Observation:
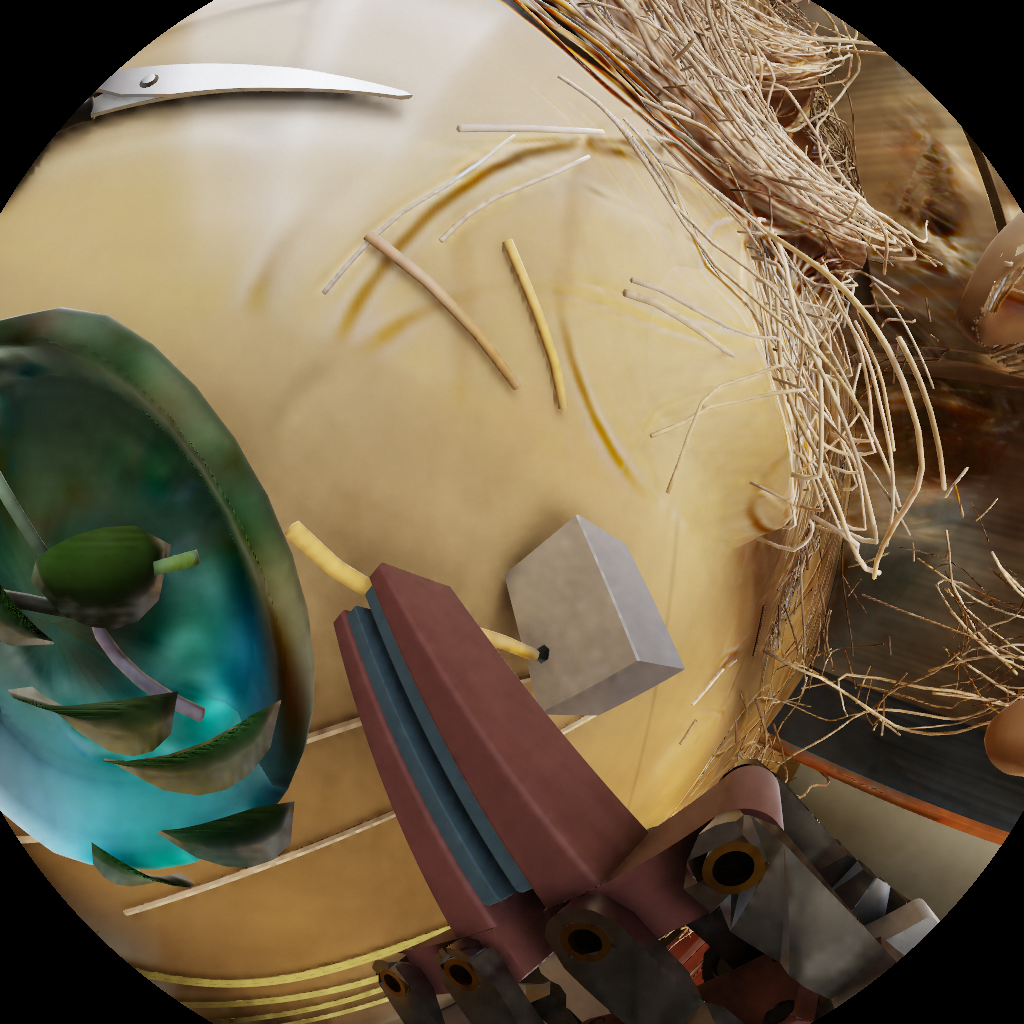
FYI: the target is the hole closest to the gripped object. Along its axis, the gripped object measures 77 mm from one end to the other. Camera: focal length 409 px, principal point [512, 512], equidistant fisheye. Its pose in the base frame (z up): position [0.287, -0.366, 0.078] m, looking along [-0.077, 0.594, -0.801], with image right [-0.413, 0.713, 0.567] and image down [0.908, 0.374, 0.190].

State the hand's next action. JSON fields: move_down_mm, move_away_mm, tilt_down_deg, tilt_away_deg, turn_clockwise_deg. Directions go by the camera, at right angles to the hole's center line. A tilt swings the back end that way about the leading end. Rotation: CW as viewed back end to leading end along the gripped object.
{"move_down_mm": -0.8, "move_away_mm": -2.7, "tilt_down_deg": 6, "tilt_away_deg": 5, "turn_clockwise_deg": 0}
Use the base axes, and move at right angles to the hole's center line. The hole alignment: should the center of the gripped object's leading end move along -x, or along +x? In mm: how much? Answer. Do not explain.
-x, 1.6 mm
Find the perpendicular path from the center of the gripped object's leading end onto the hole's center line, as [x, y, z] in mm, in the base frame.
[-1.6, 0.0, 2.3]
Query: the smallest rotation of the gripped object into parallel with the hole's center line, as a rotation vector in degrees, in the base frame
[2, 0, 8]
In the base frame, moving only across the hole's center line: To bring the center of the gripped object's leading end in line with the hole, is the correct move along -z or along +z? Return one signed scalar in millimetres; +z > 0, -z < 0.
2.3
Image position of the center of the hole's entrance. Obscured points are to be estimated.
[542, 653]
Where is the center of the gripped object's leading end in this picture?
[534, 655]
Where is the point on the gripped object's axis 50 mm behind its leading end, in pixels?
[395, 594]
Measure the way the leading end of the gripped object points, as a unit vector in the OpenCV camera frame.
[0.63, 0.48, 0.61]
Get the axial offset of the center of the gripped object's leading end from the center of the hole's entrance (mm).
0.4 mm
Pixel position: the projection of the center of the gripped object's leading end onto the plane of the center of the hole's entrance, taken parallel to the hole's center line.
[535, 655]
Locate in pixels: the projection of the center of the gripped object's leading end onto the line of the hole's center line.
[541, 653]
